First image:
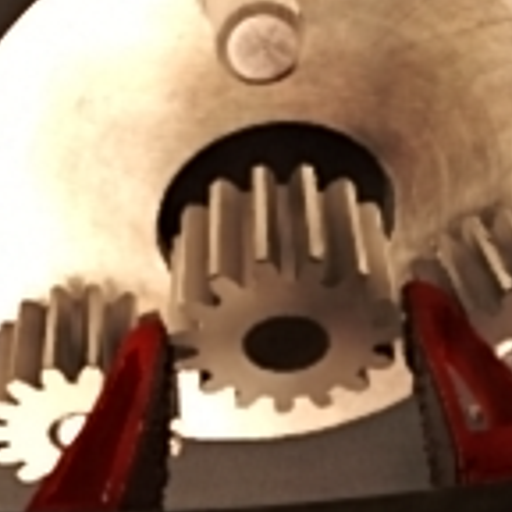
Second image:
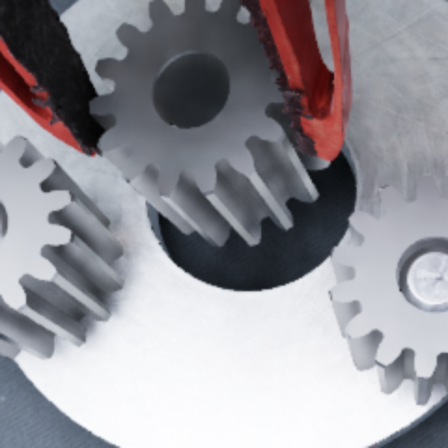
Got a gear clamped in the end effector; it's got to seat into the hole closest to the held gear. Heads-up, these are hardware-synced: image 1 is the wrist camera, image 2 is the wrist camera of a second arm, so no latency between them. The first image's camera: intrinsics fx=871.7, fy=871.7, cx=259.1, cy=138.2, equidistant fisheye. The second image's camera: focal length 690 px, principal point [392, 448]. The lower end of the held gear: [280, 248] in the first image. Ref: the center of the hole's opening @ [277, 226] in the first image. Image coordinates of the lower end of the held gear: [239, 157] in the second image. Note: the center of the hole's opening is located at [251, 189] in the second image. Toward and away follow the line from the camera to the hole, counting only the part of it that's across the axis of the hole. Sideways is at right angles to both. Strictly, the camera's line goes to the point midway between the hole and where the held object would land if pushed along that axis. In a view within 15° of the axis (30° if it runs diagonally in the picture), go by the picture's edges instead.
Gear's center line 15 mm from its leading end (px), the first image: [283, 302]
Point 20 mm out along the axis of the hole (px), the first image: [293, 288]
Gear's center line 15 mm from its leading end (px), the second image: [213, 120]
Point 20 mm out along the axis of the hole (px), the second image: [229, 141]
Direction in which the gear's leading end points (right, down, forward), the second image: [0.14, 0.09, 0.99]
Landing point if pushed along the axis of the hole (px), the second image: [249, 180]
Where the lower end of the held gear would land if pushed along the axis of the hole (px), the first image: [273, 218]
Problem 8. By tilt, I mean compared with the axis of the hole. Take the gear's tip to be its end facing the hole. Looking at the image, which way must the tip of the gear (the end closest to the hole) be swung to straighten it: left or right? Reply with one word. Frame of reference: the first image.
left
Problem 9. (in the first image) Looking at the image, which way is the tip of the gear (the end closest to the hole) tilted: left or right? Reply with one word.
right
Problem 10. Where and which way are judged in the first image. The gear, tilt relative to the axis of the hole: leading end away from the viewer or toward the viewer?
Toward
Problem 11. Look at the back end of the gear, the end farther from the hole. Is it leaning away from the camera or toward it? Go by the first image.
Away
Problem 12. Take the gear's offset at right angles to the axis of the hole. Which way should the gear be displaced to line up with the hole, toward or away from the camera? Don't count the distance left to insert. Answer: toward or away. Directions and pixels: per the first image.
away
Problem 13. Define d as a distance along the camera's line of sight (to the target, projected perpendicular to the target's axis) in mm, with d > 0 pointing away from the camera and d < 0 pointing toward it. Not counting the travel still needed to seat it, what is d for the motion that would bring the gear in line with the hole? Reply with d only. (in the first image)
2
